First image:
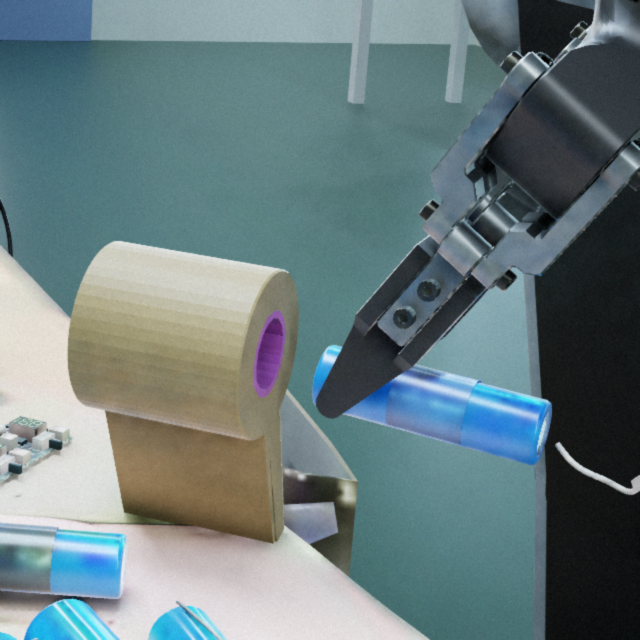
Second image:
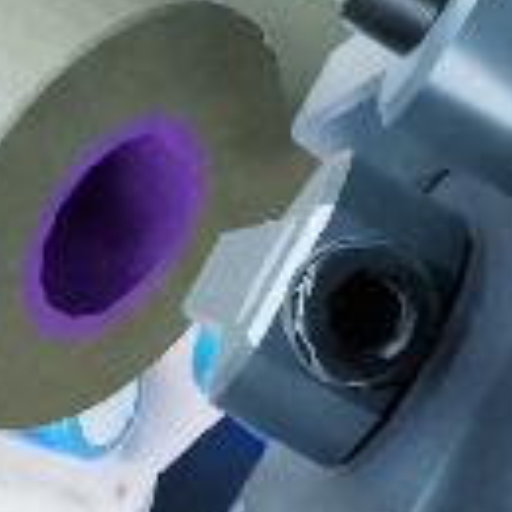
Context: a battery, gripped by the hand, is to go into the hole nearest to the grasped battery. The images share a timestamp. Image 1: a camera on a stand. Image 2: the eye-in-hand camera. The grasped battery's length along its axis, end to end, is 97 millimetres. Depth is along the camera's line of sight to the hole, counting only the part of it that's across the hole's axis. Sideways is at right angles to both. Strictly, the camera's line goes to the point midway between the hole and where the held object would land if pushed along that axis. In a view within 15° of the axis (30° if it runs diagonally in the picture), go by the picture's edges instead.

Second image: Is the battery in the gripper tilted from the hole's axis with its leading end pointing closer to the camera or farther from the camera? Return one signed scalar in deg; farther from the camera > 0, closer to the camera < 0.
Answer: -4
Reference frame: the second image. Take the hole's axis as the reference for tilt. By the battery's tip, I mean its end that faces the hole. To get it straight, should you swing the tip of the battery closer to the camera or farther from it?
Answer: farther
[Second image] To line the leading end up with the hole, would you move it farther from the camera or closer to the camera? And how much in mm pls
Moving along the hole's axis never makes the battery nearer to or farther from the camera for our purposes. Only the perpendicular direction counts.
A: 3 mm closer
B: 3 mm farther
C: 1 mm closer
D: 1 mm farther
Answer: A
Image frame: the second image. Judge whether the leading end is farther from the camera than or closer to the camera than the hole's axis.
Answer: farther
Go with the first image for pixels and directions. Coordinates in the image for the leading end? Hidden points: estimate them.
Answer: (323, 375)
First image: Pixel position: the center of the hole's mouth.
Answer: (269, 355)
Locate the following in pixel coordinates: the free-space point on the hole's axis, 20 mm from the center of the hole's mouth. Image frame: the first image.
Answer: (337, 368)
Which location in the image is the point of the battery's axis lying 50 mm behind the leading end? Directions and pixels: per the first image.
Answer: (494, 420)
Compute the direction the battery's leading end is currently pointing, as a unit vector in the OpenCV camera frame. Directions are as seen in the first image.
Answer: [-0.92, -0.24, 0.30]
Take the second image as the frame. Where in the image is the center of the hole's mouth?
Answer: (120, 226)
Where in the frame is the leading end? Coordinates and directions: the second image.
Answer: (249, 312)
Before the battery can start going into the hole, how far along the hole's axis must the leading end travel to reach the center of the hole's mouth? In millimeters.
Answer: 16 mm
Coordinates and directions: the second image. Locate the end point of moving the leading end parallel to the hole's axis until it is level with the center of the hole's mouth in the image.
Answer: (134, 232)
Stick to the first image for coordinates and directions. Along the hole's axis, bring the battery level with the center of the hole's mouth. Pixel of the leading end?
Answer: (268, 364)
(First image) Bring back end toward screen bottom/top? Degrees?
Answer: Toward screen top, 4°
